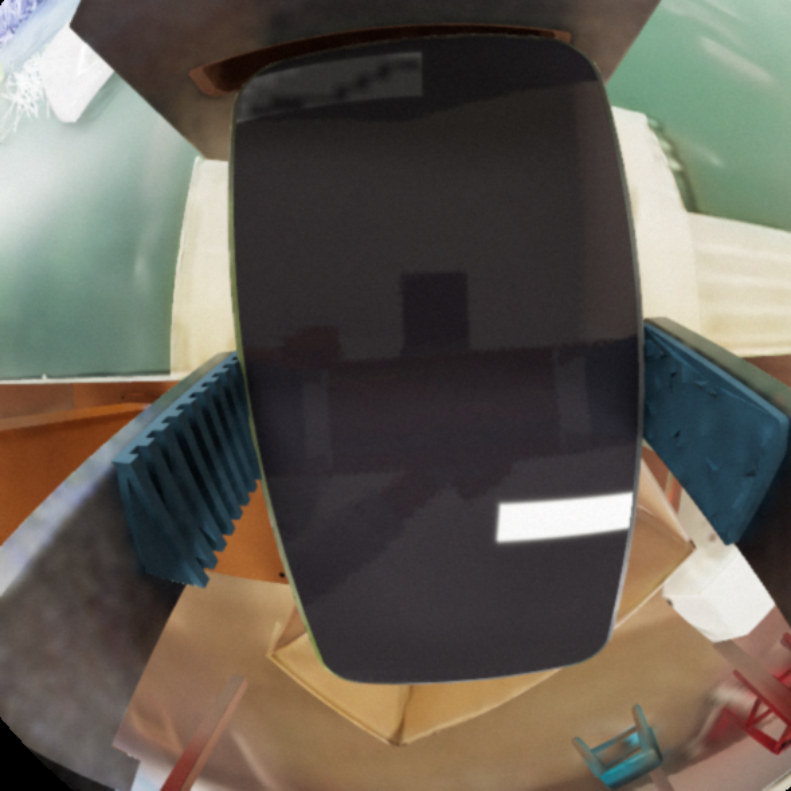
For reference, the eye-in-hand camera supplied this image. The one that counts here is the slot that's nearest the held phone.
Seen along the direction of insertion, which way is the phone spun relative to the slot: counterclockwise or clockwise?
It's spun counterclockwise.
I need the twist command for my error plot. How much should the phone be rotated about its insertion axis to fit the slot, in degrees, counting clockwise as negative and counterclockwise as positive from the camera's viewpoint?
-2°
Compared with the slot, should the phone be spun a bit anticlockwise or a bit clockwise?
clockwise
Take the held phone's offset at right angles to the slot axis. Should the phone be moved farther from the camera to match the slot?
Yes
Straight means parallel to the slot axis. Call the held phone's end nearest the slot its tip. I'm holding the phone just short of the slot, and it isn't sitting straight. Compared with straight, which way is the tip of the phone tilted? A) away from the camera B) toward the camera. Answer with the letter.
B
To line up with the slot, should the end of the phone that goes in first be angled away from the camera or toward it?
away
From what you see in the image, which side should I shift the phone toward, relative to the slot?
The left
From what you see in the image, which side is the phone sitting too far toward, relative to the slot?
The right
